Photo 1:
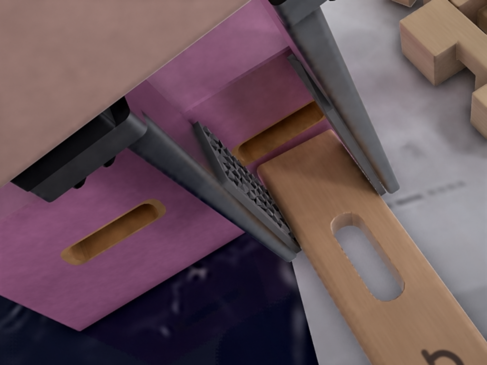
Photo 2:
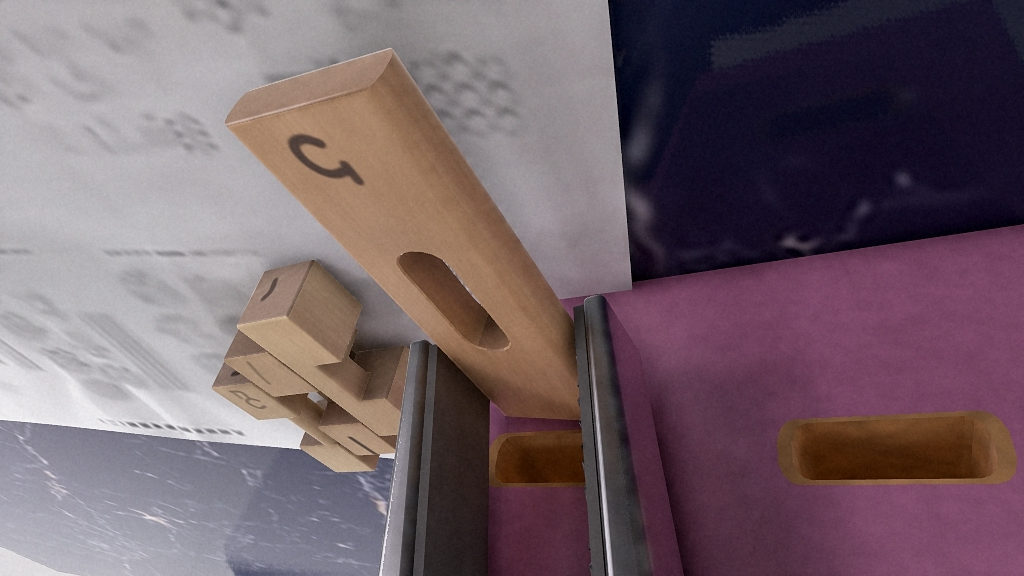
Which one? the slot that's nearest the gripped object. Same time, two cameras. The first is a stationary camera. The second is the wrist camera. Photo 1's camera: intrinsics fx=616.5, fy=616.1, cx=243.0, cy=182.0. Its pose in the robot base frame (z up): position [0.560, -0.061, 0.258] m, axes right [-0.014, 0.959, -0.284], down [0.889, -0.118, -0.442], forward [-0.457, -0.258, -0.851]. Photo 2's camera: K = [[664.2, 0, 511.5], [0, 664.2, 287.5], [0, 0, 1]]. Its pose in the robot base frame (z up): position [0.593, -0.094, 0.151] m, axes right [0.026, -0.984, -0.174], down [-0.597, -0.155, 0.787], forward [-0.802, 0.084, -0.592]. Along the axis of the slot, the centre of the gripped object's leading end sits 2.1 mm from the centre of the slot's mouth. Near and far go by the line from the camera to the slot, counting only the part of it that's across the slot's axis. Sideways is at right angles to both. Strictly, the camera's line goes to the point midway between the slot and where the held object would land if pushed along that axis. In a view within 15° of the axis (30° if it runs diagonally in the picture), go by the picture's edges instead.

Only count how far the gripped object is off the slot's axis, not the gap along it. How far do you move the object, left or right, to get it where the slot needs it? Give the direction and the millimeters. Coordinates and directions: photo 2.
8 mm left
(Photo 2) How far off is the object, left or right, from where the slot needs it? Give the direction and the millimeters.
8 mm right
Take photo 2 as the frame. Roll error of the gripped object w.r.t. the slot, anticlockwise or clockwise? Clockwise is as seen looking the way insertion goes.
Clockwise
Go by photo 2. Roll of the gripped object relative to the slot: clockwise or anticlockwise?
Clockwise
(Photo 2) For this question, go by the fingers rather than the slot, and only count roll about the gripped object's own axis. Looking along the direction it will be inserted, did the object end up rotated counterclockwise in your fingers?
No
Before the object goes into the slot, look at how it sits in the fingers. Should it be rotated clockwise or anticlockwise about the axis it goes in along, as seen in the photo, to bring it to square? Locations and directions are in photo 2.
It should be rotated anticlockwise.
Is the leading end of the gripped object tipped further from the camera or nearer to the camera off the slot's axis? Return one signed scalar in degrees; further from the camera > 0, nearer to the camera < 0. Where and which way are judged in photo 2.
1
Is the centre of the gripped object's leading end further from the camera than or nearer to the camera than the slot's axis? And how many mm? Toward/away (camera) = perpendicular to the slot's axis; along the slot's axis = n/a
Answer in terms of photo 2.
Further, 10 mm
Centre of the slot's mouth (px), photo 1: (281,131)
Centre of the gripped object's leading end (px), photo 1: (295,153)
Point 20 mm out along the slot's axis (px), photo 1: (312,177)
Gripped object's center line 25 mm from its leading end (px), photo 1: (332,209)
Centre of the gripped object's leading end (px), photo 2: (559,401)
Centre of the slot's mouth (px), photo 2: (559,457)
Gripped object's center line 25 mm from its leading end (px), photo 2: (512,343)
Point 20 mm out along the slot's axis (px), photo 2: (520,414)
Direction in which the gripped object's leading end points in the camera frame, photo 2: [0.43, 0.59, 0.69]
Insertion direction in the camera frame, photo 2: [0.43, 0.60, 0.67]
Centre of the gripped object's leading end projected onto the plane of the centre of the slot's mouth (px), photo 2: (562,406)
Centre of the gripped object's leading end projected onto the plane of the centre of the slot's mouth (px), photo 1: (292,149)
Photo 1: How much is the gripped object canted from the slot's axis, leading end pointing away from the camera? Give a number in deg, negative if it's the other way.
1
